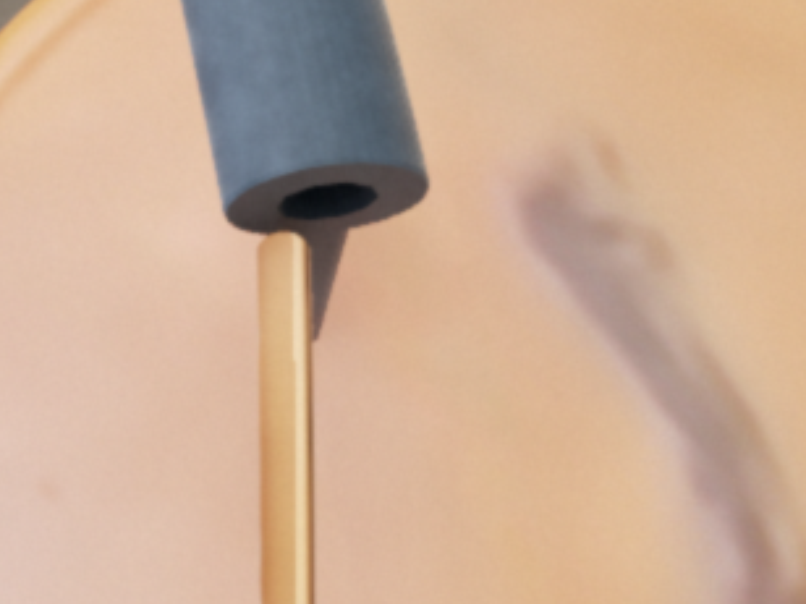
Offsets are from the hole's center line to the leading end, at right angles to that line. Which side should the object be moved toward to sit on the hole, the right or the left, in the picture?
right
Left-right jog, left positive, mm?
-5.3 mm
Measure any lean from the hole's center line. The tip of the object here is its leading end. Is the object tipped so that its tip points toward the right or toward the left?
Its tip points toward the right.
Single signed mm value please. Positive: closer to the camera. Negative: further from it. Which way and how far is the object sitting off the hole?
-5.7
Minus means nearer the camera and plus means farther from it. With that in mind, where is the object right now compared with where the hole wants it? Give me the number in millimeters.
+5.7 mm
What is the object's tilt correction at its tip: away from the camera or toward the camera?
The tip needs 11° toward the camera.
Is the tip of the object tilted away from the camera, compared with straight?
Yes
